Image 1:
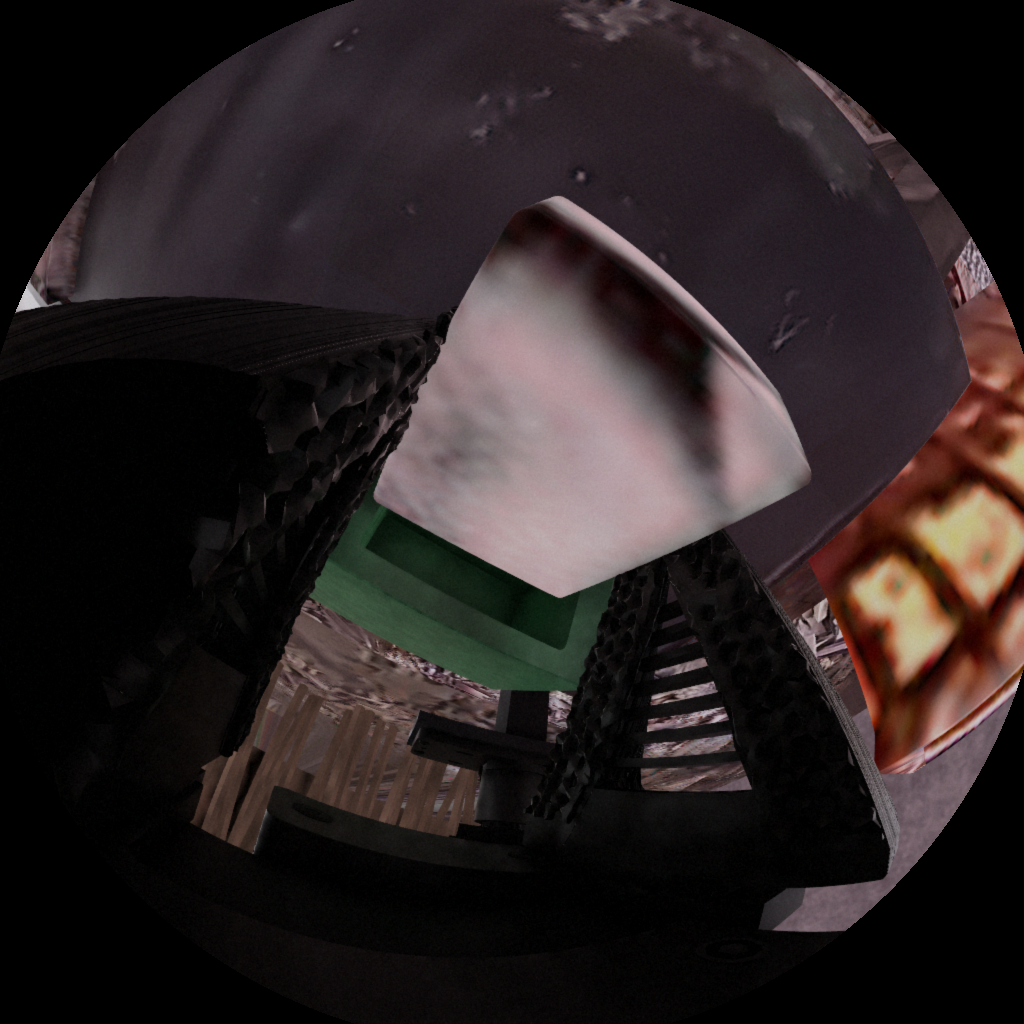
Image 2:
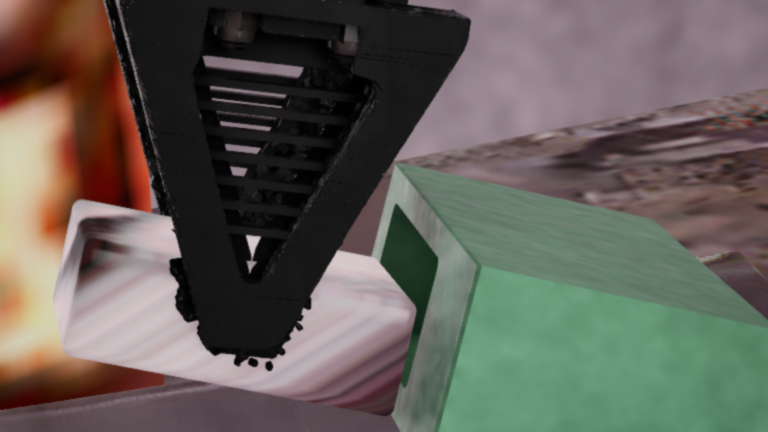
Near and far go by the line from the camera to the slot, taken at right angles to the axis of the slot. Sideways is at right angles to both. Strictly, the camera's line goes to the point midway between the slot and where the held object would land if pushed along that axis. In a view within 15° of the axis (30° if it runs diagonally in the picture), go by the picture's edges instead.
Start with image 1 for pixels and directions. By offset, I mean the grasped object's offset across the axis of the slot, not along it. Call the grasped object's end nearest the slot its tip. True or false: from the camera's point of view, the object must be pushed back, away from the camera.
False
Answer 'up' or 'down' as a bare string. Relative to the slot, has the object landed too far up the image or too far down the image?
up
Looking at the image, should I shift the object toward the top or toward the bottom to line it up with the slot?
Shift it toward the bottom of the image.
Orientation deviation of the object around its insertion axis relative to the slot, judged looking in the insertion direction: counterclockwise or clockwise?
counterclockwise
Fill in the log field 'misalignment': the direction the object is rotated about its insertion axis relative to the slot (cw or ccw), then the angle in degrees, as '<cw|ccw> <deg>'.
ccw 3
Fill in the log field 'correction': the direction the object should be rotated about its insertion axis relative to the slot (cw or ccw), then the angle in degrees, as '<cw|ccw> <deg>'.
cw 3
